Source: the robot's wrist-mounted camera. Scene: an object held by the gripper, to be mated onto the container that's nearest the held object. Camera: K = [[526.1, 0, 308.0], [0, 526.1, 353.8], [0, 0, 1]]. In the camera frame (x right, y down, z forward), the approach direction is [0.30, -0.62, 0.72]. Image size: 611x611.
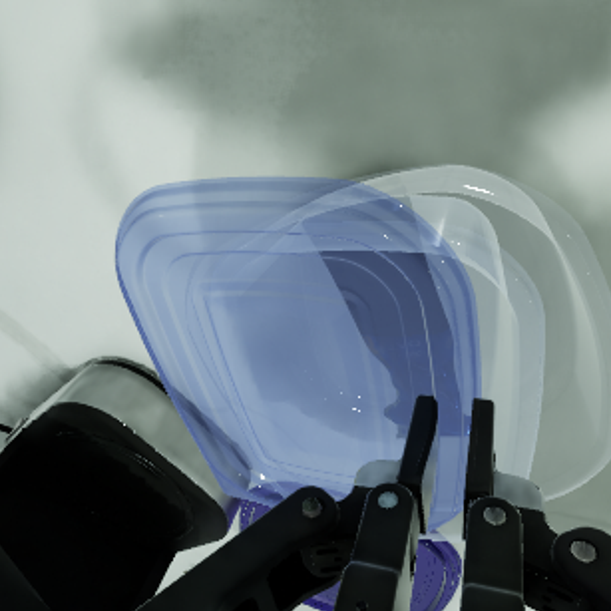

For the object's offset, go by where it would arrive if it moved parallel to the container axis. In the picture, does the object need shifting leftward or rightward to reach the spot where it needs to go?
It needs shifting rightward.
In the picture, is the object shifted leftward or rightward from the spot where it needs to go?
It's shifted leftward.
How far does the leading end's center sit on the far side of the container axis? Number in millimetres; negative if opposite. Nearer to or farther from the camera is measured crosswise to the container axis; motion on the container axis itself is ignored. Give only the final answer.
-9.0
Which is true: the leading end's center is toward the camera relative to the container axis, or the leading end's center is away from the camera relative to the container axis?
Toward
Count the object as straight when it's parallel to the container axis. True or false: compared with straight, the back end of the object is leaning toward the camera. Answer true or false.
false
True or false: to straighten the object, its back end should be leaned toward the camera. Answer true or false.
true
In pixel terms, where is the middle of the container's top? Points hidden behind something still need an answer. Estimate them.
(369, 419)
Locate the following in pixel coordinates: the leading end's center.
(302, 393)
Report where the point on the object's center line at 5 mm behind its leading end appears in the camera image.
(298, 403)
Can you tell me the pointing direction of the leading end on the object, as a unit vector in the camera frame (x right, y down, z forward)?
[0.34, -0.67, 0.66]
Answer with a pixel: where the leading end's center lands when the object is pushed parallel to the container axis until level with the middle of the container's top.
(309, 378)
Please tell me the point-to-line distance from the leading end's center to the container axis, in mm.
27.8 mm
